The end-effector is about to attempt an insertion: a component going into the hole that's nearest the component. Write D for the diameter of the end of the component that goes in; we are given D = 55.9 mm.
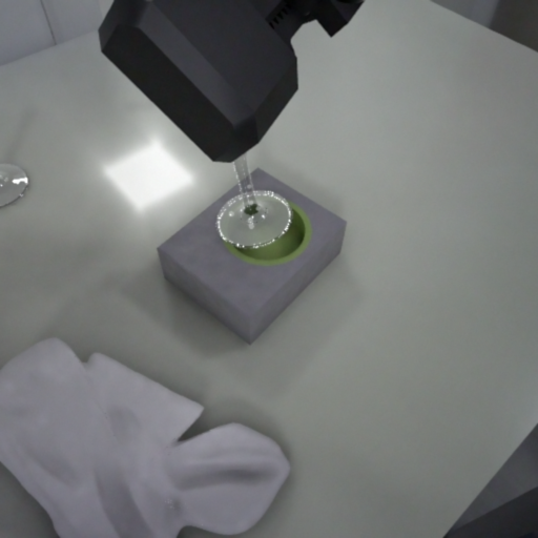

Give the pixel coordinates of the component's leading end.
(254, 220)
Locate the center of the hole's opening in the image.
(266, 228)
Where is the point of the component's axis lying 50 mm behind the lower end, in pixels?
(241, 165)
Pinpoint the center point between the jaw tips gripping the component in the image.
(199, 73)
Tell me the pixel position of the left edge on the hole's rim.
(227, 228)
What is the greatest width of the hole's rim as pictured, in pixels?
78 px
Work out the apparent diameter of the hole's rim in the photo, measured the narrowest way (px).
60 px
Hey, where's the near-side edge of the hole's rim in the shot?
(266, 260)
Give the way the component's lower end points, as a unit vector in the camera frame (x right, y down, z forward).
[0.14, 0.63, 0.76]
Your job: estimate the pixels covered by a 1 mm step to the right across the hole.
1.4
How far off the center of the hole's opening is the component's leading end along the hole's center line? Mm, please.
5.6 mm
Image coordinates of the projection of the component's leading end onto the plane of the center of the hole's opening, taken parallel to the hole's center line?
(254, 225)
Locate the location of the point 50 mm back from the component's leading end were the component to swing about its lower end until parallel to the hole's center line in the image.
(253, 168)
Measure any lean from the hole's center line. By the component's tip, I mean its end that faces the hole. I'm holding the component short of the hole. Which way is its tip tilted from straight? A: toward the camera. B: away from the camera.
A
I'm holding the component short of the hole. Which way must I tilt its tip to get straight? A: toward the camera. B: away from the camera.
B
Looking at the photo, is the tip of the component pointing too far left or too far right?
It's pointing too far right.
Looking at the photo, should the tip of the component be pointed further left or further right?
It should be pointed further left.
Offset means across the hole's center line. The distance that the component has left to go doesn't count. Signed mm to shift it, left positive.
-8.8 mm
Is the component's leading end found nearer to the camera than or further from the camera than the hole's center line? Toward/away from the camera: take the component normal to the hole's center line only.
further
